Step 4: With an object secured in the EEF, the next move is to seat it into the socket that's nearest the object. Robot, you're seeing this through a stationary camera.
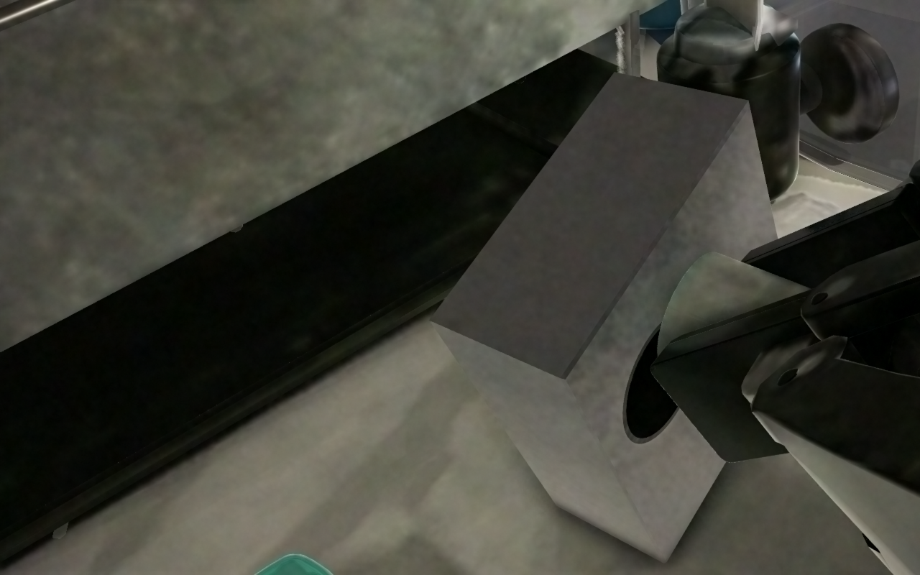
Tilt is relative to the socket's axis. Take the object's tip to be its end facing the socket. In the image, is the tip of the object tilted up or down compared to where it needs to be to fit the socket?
up

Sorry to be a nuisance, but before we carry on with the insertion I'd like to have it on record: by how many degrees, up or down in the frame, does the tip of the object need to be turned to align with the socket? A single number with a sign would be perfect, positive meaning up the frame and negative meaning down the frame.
-3°

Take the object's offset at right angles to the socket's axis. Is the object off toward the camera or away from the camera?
toward the camera

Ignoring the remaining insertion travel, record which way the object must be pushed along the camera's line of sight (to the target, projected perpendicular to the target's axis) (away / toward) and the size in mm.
Away, 10.4 mm

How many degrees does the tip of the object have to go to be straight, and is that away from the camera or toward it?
4°, away from the camera

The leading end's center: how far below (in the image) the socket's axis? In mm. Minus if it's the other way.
-13.0

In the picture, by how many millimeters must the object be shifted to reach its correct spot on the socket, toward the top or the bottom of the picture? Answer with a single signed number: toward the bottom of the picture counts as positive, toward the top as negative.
+13.0 mm

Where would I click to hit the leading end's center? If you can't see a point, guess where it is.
[691, 312]

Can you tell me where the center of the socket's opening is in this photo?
[662, 378]

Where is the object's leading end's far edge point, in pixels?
[711, 321]

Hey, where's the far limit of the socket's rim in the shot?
[687, 385]

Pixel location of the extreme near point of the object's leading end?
[668, 301]

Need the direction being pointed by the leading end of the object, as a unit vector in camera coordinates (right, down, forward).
[-0.76, -0.35, 0.54]

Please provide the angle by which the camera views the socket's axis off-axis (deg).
65°

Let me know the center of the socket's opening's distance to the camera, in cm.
19.7 cm

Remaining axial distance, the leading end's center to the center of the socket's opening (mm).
5.2 mm

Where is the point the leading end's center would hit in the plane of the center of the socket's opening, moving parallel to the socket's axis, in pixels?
[665, 303]
